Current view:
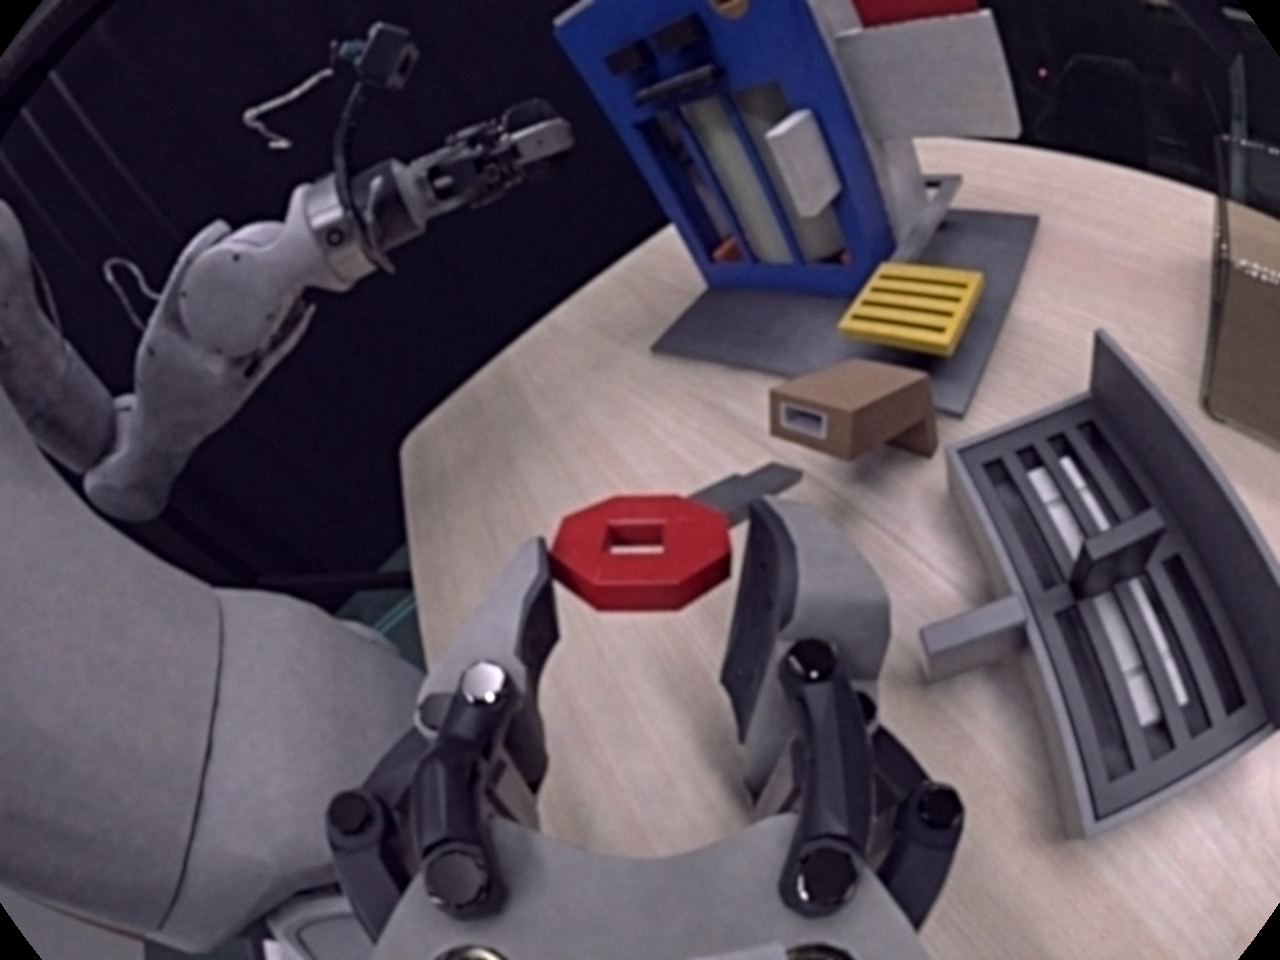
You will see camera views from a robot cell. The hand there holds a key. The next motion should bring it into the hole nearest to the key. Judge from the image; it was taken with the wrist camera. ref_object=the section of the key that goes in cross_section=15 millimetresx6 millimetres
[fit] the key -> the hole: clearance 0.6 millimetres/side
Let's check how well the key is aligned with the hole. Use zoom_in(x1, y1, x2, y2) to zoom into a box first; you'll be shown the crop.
zoom_in(630, 340, 880, 590)
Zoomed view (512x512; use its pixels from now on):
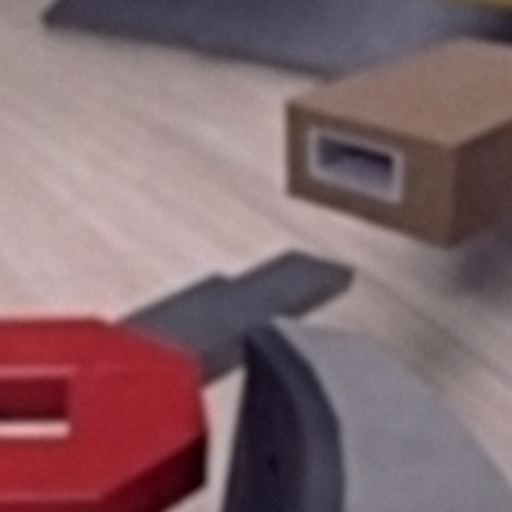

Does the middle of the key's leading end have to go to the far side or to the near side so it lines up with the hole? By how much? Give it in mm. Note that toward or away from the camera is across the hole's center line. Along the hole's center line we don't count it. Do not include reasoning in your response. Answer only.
Near side, 6 mm

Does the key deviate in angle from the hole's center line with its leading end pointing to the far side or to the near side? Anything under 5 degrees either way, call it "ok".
Far side

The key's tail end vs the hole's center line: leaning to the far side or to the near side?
Near side

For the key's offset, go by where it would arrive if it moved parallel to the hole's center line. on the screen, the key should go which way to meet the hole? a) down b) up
b

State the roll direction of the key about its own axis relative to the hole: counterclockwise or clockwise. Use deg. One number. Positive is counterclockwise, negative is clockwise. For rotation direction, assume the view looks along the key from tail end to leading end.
0
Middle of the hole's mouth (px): [353, 164]
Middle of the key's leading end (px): [329, 264]
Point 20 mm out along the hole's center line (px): [270, 201]
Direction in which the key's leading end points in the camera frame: [0.74, -0.30, 0.59]
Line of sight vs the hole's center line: 42 degrees
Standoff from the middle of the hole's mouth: 8 mm
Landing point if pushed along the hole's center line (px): [362, 247]
